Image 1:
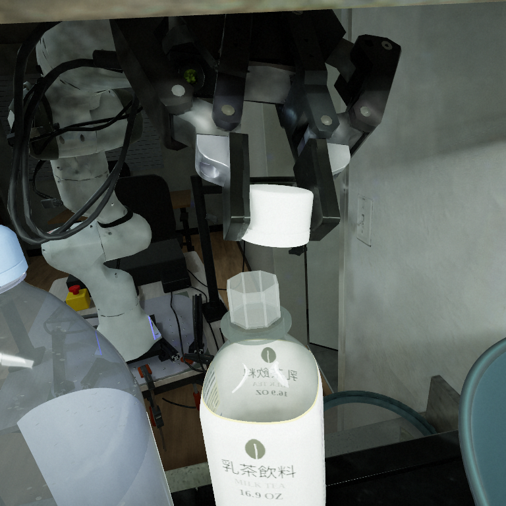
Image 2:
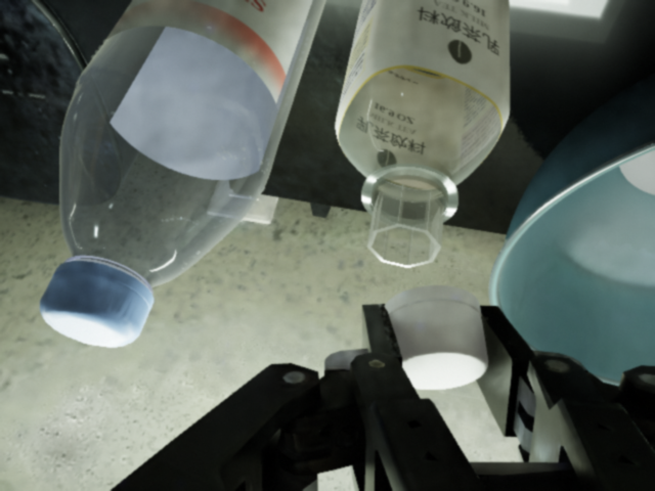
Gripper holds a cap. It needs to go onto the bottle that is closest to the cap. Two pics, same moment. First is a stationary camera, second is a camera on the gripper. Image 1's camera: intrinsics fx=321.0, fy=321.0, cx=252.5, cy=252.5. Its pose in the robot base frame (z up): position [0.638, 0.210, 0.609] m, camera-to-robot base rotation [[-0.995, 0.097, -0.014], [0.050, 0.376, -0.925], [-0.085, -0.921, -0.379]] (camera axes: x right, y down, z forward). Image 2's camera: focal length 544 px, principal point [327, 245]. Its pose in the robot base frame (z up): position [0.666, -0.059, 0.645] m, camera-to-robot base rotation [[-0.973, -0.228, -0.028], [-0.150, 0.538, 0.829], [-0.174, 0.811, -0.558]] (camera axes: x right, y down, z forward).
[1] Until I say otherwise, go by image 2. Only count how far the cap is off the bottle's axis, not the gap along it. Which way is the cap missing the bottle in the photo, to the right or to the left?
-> It's missing it to the right.
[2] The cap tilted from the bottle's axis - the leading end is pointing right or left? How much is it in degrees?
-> Left, 10 degrees
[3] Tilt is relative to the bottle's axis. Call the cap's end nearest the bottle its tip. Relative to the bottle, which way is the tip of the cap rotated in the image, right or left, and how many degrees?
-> Left, 10 degrees
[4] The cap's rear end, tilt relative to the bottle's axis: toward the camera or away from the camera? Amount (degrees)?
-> Toward, 1 degree
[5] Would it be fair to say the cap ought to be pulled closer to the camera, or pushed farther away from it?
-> pulled
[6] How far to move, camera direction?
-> 3 mm toward the camera.
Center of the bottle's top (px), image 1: [251, 281]
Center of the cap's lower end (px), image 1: [273, 236]
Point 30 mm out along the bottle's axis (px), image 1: [245, 215]
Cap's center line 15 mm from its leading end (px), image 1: [276, 200]
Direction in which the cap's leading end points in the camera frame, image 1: [-0.07, 0.95, 0.31]
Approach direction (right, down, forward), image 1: [0.08, 0.92, 0.38]
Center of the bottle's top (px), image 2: [403, 247]
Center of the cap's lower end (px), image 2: [430, 310]
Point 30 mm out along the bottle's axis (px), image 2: [393, 330]
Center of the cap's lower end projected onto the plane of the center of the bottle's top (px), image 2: [434, 255]
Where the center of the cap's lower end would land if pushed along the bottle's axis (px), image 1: [276, 280]
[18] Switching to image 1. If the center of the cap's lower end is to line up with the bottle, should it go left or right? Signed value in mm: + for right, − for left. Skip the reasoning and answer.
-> -11
